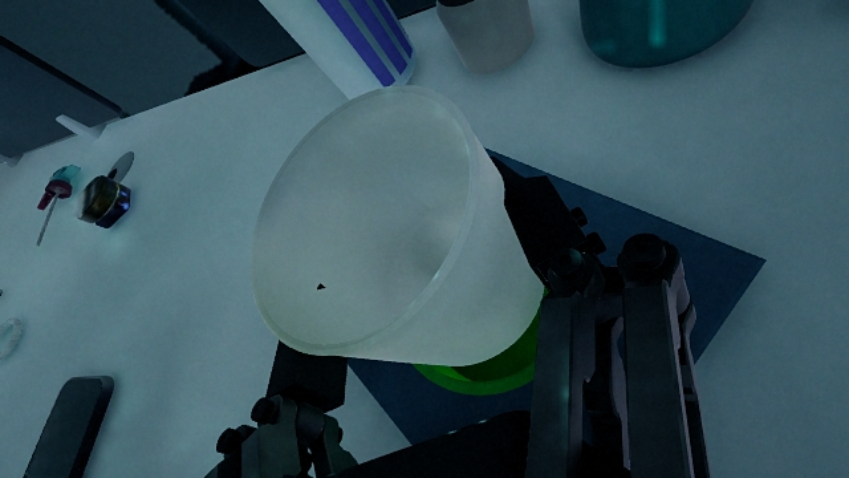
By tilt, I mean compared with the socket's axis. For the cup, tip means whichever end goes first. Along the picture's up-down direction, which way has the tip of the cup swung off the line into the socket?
Upward

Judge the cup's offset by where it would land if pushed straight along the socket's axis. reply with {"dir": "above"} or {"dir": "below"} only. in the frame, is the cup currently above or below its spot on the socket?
{"dir": "above"}

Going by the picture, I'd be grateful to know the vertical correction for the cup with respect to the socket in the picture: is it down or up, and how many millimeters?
Down, 4.3 mm

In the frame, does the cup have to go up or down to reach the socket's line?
It has to go down in the frame.

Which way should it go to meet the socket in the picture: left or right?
Right

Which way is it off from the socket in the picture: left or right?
Left

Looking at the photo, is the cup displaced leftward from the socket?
Yes

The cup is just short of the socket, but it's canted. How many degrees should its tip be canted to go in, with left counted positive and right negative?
+2°

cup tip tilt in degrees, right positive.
2

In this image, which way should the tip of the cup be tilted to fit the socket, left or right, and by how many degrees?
Left, 2 degrees
